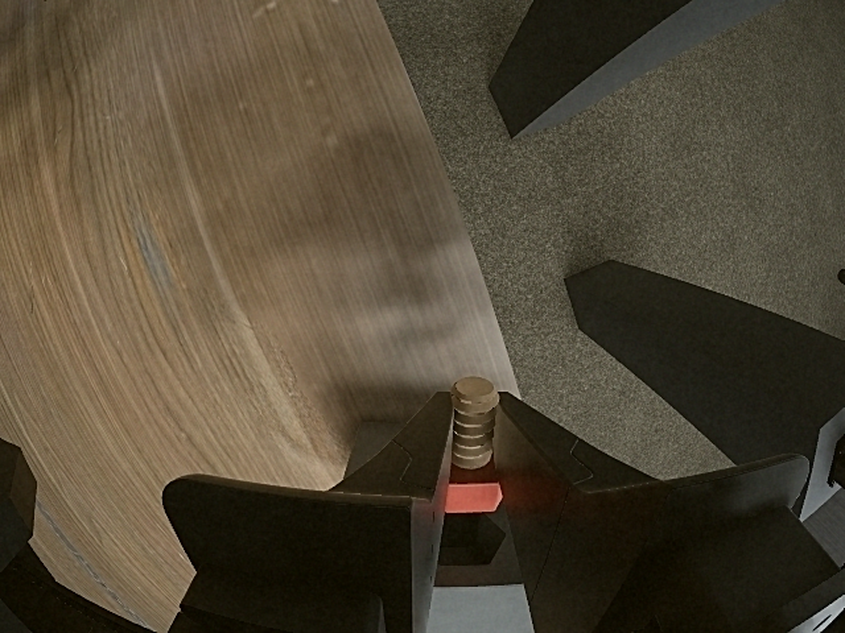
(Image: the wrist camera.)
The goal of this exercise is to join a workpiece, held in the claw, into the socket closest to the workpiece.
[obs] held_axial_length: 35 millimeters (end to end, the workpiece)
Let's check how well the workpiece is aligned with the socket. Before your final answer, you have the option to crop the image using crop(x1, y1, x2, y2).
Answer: crop(310, 320, 620, 630)
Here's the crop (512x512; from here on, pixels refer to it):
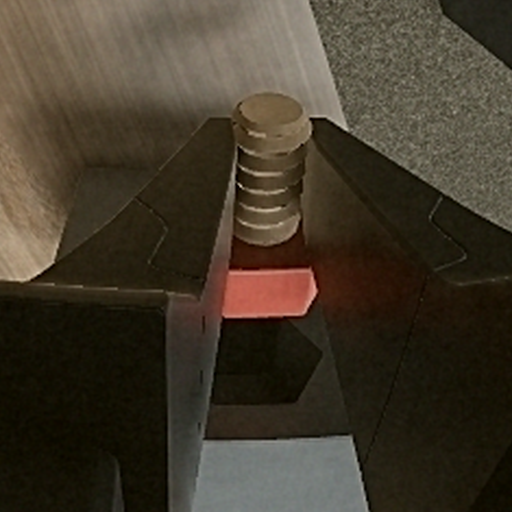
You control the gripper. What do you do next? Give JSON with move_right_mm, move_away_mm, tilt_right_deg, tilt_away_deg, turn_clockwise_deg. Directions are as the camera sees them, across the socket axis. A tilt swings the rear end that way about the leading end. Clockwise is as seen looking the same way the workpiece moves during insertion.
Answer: {"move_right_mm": 0.5, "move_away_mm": 2.2, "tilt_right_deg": 0, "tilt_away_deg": 7, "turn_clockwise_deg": 0}
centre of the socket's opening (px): (250, 355)
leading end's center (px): (257, 269)
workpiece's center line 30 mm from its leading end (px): (271, 135)
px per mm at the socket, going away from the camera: 3.4
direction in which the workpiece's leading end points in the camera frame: [-0.01, 0.93, 0.37]
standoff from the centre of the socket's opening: 25.6 mm
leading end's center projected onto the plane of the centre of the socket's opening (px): (246, 363)
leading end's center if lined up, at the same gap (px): (261, 262)
